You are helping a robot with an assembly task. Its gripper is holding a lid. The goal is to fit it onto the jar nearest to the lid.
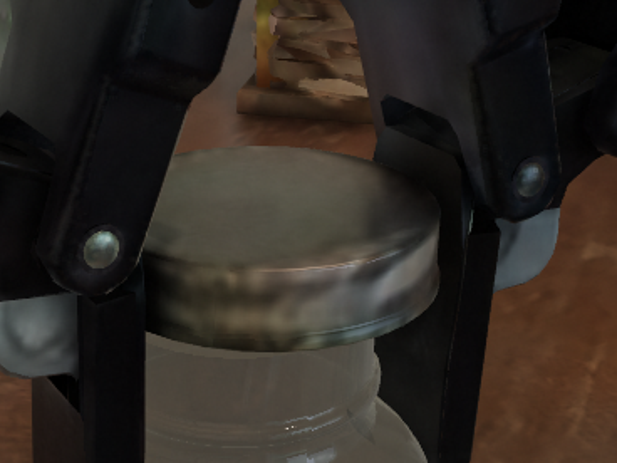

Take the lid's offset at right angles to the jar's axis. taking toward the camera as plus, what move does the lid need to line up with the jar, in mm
-5.2 mm

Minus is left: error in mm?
3.1 mm

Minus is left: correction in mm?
-3.1 mm
